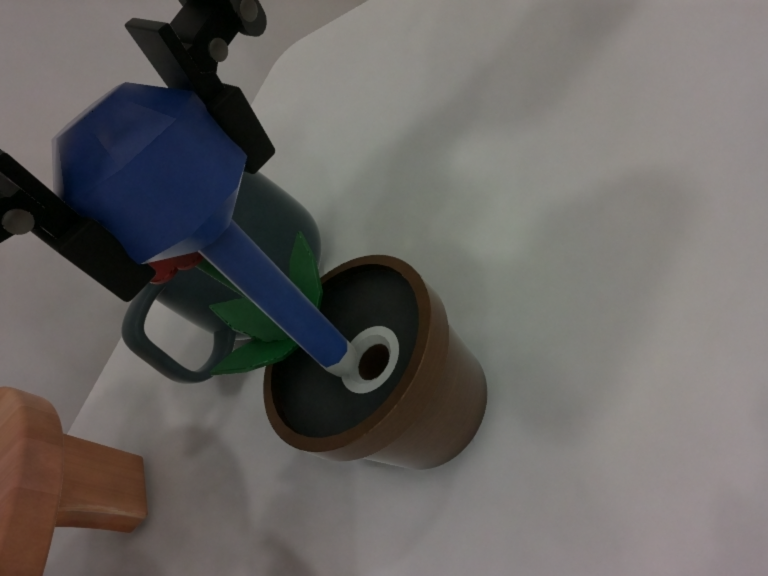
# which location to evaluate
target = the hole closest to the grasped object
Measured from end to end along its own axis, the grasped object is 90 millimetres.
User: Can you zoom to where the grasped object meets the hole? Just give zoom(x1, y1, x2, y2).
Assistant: zoom(240, 270, 440, 470)
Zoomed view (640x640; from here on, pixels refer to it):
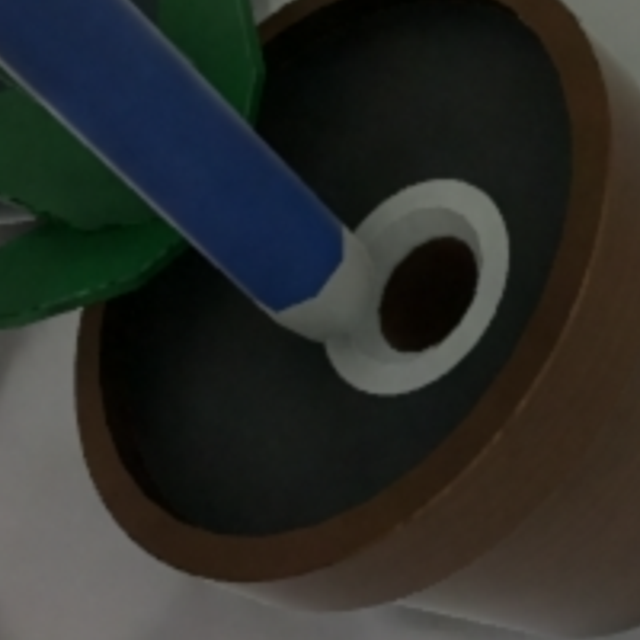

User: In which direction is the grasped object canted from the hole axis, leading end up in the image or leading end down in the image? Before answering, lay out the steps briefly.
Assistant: Leading end at (337, 301)
30 mm back along its center line: (145, 111)
If it were straight, that would be at (109, 159)
The difference has a component of 60.0 px up in the image
At about 12.32 px/mm, that's 60.0 / 12.32 = 4.9 mm
Its back end leans asin(4.9 / 30) = 9° that way, so its leading end points down in the image
=> down

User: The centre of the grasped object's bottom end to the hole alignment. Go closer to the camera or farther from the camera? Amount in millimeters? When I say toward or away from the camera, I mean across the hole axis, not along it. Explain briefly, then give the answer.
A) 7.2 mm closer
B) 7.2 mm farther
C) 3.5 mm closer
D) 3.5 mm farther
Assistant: Leading end at (337, 301), hole at (412, 283)
Gap along the axis ≈ 3.7 mm
Pushed straight in, it lands at (361, 316)
Its miss has a component of 25.5 px farther from the camera
Scale that way ≈ 7.3 px/mm
Offset = 25.5 / 7.3 = 3.5 mm
=> C

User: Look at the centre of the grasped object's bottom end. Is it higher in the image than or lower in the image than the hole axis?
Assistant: lower
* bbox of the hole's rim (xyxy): [350, 212, 477, 358]
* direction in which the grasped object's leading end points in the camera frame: [0.48, 0.62, 0.62]
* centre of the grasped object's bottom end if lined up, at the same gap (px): (389, 267)
